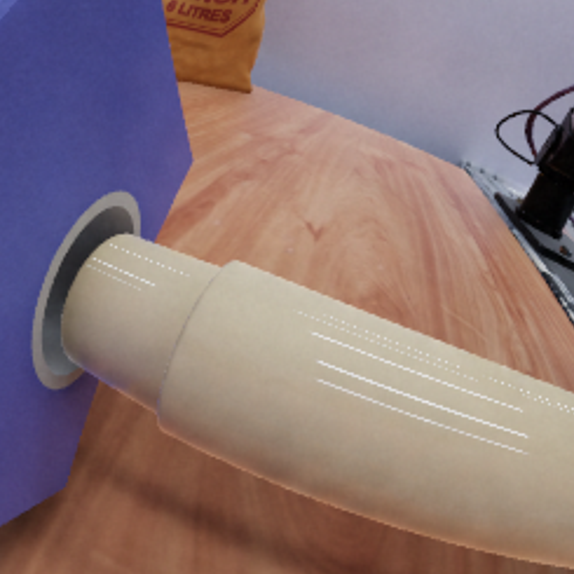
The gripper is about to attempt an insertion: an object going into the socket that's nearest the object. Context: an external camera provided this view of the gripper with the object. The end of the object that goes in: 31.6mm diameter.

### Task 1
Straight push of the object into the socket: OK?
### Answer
No. Tilt the object's back end 3° up in the image and 5° away from the camera, pivoting on its leading end. Then push it straight in.
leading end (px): [100, 297]
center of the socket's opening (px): [92, 292]
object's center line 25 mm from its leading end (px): [223, 356]
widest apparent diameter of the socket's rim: 180 px
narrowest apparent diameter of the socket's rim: 69 px
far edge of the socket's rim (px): [118, 303]
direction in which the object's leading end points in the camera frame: [-0.92, -0.38, 0.02]
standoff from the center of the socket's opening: 1.8 mm
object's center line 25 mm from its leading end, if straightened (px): [228, 350]
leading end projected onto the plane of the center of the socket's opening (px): [92, 294]
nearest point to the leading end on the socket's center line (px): [100, 296]
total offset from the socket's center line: 0.4 mm
